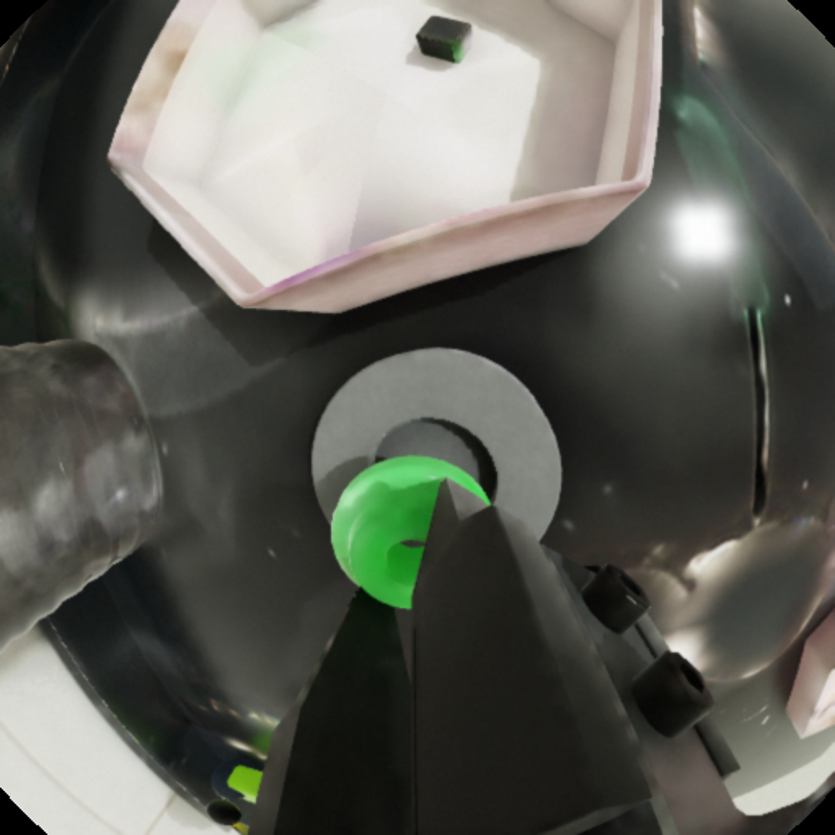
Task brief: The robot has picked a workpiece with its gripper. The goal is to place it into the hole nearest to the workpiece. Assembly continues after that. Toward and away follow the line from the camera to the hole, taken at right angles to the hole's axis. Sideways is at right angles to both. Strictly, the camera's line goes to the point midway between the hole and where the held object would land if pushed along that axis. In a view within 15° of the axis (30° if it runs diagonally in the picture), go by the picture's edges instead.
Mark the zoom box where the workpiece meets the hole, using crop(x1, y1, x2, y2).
crop(210, 330, 510, 630)
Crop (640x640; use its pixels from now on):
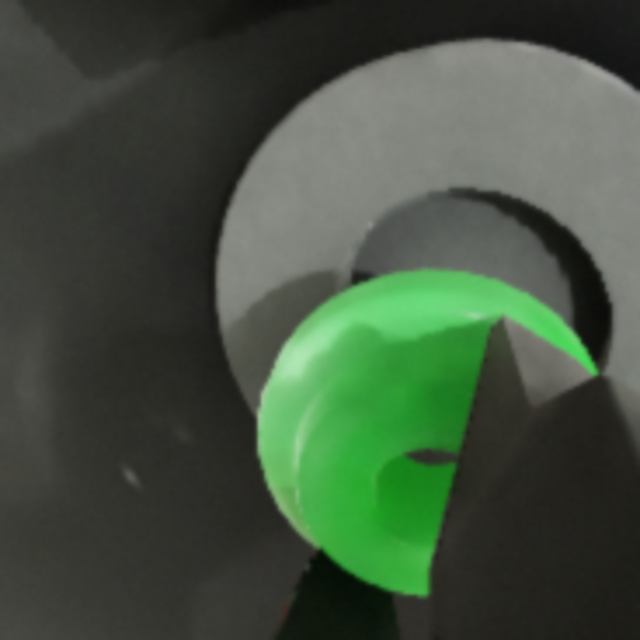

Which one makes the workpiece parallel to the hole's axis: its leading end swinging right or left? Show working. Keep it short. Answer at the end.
Leading end at [434, 423]
10 mm back along its center line: [431, 481]
If it were straight, that would be at [411, 477]
The difference has a component of 19.9 px right
At about 11.53 px/mm, that's 19.9 / 11.53 = 1.7 mm
Its back end leans asin(1.7 / 10) = 10° that way, so its leading end points left
So: Right
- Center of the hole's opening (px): [468, 328]
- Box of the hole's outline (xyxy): [332, 188, 613, 451]
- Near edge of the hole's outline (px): [521, 199]
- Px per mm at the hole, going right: 8.2
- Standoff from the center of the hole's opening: 22.7 mm
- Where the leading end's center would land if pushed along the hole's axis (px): [471, 334]
